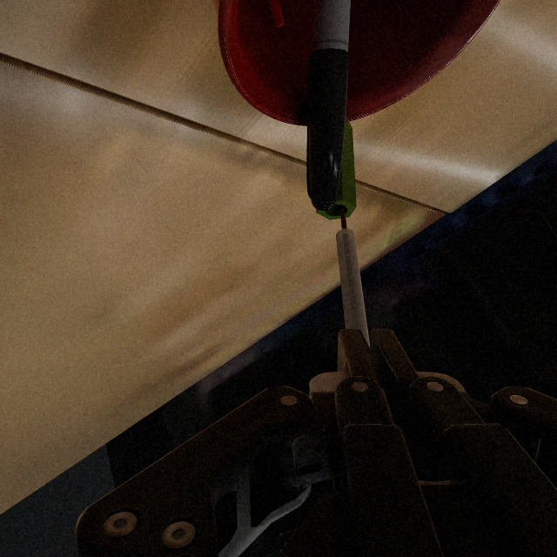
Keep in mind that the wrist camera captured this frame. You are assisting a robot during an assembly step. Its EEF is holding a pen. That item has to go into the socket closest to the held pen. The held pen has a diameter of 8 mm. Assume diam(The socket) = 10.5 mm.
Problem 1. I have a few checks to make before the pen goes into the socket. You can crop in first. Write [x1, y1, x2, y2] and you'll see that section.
[270, 150, 390, 270]
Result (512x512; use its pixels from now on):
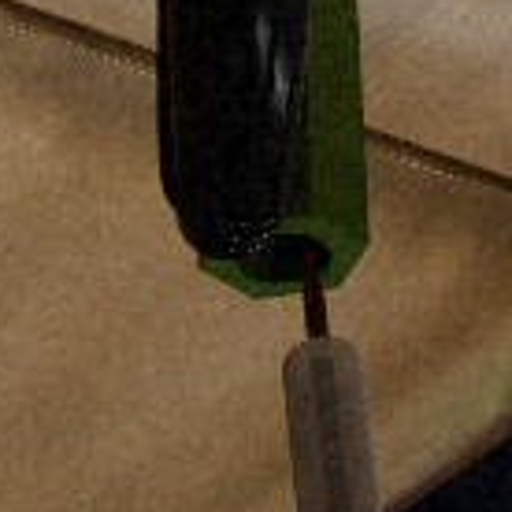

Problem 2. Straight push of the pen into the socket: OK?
Not yet. Swing the pen's back end 3° left and 16° away from the camera, pivoting on its leading end. Move the pen 3 mm left and 6 mm away from the camera. Then push it straight in.
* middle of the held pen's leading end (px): [308, 254]
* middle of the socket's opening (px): [283, 258]
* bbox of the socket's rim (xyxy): [234, 233, 331, 282]
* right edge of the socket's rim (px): [332, 256]
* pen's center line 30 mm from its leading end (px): [334, 470]
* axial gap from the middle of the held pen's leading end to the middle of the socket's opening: 3 mm
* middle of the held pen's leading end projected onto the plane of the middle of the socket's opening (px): [307, 229]
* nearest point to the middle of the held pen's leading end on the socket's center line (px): [283, 282]
